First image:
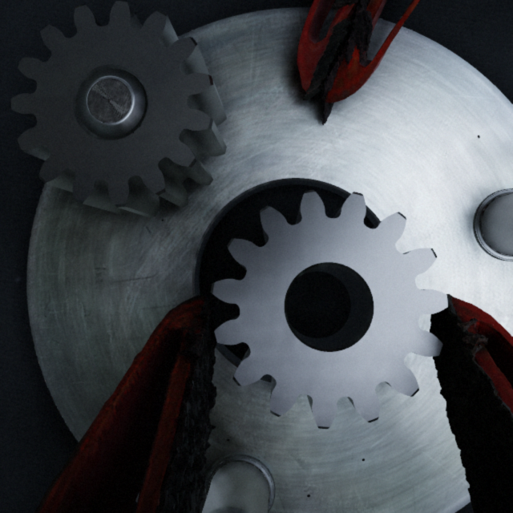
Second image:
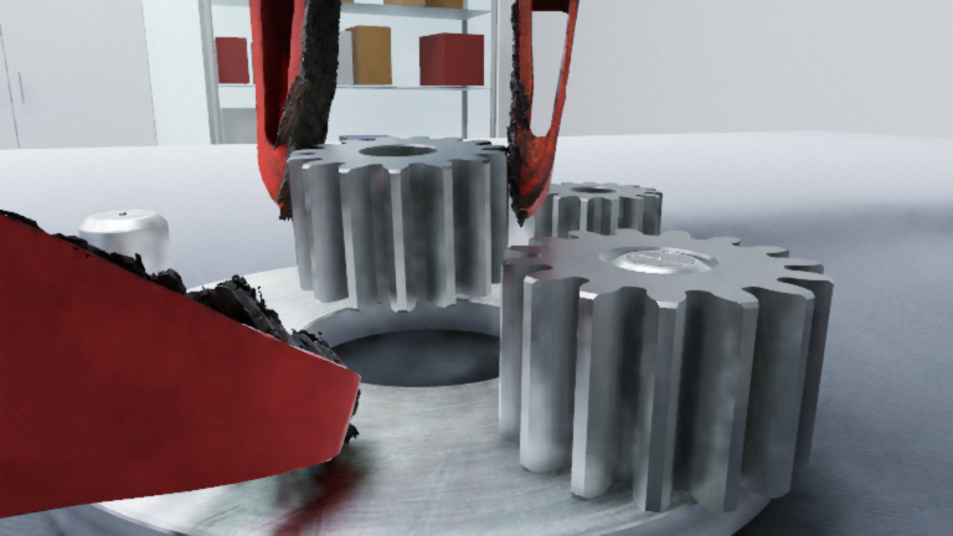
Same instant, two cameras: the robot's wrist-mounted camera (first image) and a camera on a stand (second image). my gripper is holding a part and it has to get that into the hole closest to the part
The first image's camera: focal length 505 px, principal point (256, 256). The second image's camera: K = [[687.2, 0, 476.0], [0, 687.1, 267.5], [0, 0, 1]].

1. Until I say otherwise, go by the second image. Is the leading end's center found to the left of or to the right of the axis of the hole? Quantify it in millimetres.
3.8 mm left

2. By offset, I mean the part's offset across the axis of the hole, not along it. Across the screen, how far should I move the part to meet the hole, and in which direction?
3.8 mm to the right

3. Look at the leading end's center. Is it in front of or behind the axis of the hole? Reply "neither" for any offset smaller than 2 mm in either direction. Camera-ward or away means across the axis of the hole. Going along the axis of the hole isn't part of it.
behind

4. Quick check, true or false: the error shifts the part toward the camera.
False

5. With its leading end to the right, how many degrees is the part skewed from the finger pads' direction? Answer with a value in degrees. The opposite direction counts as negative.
0

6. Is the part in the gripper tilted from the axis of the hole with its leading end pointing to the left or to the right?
right

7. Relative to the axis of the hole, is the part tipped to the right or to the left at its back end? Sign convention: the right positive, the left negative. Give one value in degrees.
-2

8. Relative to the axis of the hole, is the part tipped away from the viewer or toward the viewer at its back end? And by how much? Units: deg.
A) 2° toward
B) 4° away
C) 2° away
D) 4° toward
D

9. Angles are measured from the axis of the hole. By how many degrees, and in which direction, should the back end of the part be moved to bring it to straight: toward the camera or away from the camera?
4°, away from the camera
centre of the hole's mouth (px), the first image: (295, 281)
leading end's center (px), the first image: (317, 304)
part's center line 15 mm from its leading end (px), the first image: (323, 305)
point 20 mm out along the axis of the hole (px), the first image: (297, 285)
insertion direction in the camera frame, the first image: [0.05, 0.01, 1.00]
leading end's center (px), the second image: (405, 274)
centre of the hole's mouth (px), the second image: (425, 334)
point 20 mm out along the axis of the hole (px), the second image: (424, 236)
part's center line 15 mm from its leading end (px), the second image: (402, 202)
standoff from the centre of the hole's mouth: 11.0 mm
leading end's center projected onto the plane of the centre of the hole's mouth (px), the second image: (406, 325)
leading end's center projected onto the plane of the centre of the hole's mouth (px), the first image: (314, 300)

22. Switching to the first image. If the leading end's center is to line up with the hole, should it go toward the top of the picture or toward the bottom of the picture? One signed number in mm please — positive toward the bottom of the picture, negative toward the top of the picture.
-4.7

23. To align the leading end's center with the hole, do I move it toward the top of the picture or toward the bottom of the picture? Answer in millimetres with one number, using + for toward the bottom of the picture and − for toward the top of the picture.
-4.7

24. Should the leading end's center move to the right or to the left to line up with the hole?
left

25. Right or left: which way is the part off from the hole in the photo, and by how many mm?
Right, 4.7 mm
